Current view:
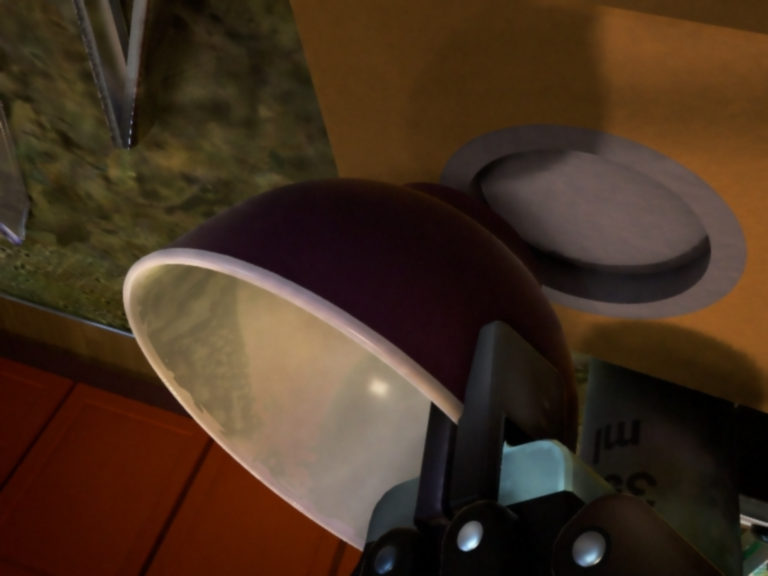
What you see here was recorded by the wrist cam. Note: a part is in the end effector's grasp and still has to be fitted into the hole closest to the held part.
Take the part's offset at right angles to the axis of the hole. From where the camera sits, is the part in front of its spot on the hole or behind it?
in front

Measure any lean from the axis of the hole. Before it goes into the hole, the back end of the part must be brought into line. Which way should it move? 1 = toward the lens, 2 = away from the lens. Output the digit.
2

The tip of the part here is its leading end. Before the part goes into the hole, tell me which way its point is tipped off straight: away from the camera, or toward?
Away

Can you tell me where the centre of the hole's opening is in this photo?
(580, 234)

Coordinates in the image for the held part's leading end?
(454, 258)

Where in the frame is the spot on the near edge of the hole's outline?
(619, 162)

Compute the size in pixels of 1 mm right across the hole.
3.6

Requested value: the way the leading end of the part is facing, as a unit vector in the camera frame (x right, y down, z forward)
[0.53, -0.67, 0.51]

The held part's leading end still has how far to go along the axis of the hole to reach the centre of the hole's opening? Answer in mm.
25 mm

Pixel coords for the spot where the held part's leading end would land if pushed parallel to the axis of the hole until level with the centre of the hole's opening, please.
(486, 189)

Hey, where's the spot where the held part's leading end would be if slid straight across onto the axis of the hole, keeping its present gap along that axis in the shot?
(553, 306)

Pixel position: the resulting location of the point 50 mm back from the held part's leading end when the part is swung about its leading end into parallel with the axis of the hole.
(380, 422)
